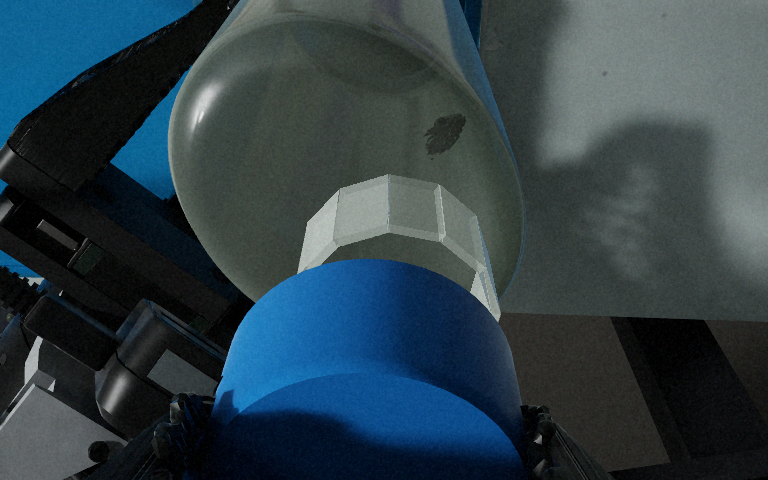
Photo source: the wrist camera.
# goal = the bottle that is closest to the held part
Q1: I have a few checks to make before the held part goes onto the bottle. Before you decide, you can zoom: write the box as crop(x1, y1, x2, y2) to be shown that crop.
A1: crop(160, 80, 560, 480)
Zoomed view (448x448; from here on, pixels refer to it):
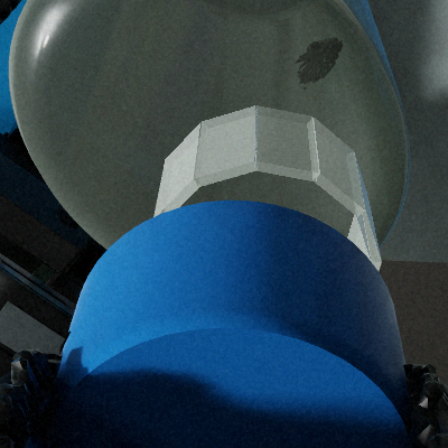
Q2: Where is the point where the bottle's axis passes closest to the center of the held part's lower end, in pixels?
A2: (262, 355)
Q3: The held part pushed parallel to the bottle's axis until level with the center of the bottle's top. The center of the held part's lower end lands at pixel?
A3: (238, 254)
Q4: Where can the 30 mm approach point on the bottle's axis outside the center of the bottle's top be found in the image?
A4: (263, 421)
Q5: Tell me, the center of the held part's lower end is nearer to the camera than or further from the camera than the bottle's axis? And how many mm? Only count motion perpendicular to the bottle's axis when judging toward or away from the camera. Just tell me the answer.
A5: 2.1 mm nearer
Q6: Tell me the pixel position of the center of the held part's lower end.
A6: (236, 341)
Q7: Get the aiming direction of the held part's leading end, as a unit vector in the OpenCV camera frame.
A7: [0.02, -0.47, 0.88]
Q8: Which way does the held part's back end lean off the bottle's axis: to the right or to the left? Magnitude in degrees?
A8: 0.5 degrees left
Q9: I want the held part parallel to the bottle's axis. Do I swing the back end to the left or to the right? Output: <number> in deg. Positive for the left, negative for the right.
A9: -0.5
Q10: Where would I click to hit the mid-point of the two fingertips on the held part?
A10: (232, 409)
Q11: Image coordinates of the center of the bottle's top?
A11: (262, 267)
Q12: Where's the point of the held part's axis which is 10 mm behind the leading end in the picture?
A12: (233, 398)
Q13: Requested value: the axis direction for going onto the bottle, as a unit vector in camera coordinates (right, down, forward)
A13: [0.01, -0.47, 0.88]
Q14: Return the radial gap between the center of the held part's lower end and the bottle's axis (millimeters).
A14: 3.8
